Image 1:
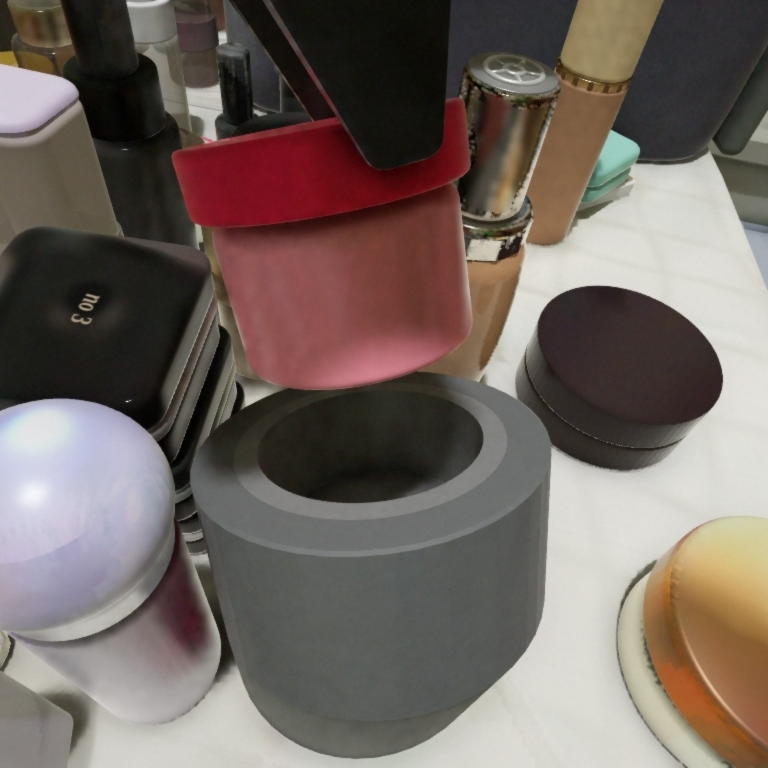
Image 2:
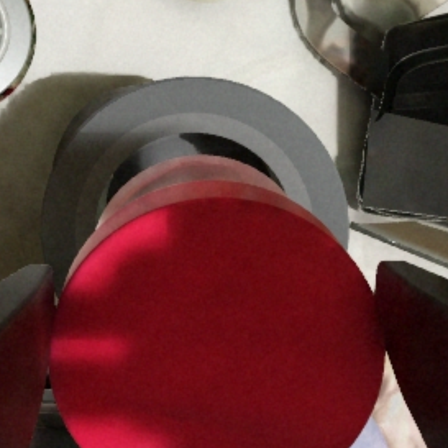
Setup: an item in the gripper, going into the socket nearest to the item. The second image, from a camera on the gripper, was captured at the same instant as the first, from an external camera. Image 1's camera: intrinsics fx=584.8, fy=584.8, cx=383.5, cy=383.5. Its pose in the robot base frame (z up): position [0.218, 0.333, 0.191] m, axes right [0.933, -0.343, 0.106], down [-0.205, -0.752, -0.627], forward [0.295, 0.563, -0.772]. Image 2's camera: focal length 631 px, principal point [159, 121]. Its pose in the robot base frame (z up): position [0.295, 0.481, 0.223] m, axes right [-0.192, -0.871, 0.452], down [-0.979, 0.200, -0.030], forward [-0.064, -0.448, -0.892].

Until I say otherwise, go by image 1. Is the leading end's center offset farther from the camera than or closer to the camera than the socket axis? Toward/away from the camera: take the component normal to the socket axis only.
Closer
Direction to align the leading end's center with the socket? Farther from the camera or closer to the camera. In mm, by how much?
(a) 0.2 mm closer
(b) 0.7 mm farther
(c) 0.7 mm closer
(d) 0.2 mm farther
b
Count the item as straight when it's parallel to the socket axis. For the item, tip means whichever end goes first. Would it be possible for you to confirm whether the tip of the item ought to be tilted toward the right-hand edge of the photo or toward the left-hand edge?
It ought to be tilted toward the left-hand edge.
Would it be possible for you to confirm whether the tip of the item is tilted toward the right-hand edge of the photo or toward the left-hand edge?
It is tilted toward the right-hand edge.
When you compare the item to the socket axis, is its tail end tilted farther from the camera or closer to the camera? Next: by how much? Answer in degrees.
2° closer
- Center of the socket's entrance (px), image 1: [370, 436]
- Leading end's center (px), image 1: [360, 339]
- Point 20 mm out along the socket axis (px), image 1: [362, 358]
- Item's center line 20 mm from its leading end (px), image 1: [342, 249]
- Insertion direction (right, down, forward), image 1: [0.07, 0.91, 0.40]
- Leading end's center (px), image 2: [199, 258]
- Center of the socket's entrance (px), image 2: [193, 231]
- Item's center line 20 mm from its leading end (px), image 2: [205, 297]
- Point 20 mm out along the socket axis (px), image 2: [195, 252]
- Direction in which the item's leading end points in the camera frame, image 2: [0.00, -0.17, 0.99]
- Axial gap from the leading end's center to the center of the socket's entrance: 24.8 mm
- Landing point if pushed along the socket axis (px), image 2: [196, 231]
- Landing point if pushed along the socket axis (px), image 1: [370, 438]
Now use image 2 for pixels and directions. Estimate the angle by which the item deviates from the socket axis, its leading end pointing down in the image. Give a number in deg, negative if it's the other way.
-6
